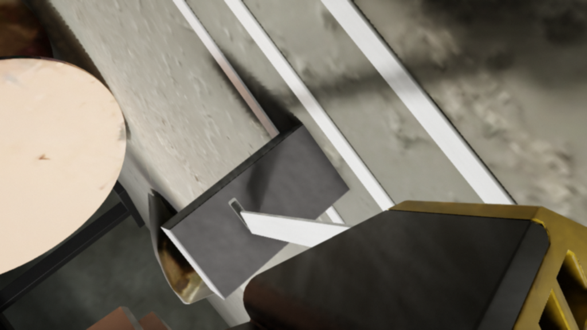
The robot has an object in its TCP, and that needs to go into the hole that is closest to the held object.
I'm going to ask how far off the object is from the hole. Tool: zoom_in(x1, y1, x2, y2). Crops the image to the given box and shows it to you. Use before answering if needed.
zoom_in(210, 170, 310, 270)
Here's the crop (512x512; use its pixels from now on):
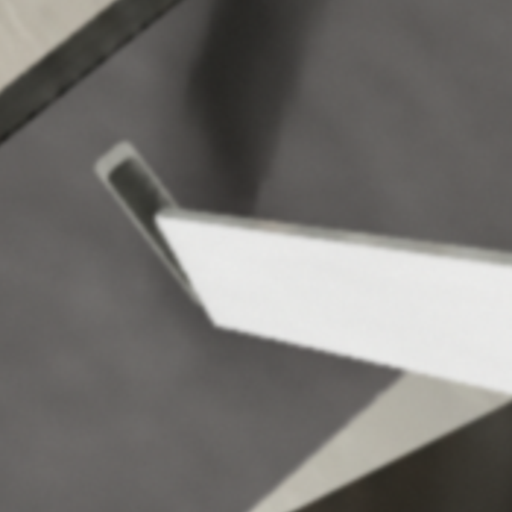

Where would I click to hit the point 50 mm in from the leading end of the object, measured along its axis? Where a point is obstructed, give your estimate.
(389, 302)

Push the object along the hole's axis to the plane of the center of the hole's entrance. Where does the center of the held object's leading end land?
(181, 265)

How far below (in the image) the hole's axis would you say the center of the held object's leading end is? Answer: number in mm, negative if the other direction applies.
+4

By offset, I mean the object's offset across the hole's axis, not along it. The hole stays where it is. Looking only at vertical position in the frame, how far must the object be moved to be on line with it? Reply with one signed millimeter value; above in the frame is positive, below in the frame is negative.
+4 mm

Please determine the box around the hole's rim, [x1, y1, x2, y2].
[104, 152, 221, 293]

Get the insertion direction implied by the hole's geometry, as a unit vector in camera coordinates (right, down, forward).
[-0.36, 0.06, 0.93]

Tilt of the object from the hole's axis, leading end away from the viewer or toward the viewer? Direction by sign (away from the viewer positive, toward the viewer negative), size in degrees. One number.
-5

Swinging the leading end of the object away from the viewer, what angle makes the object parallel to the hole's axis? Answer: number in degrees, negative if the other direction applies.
+5

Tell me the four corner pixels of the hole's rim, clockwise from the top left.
(104, 176), (132, 152), (221, 270), (193, 293)

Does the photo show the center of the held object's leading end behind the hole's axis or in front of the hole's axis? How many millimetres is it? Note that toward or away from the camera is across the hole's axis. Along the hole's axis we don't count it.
Behind, 3 mm

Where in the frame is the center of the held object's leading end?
(191, 266)

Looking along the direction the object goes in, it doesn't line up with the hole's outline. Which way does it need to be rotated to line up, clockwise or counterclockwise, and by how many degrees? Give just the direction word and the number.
counterclockwise 7

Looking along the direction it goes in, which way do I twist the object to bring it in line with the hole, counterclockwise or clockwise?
Twist it 7° counterclockwise.

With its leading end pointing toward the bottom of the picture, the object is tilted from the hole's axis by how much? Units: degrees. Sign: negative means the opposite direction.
-1

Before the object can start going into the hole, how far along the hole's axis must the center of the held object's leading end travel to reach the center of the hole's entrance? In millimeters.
4 mm

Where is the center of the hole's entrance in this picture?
(163, 223)

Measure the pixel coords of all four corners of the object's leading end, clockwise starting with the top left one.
(153, 215), (167, 206), (230, 317), (216, 327)
